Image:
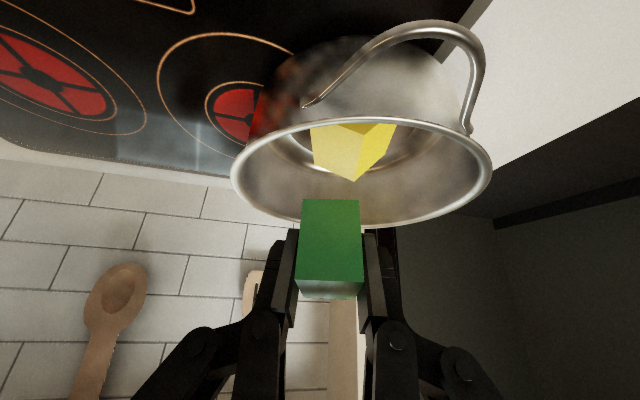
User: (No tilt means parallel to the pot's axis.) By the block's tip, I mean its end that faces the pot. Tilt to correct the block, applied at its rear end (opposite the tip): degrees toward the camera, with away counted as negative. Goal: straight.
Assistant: -11°

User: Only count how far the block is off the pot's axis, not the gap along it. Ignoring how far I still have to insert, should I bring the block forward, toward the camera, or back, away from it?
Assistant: I should bring it forward.

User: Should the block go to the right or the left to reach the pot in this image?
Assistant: The right

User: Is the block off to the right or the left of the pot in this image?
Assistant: The left

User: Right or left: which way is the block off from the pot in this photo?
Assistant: It's off to the left.
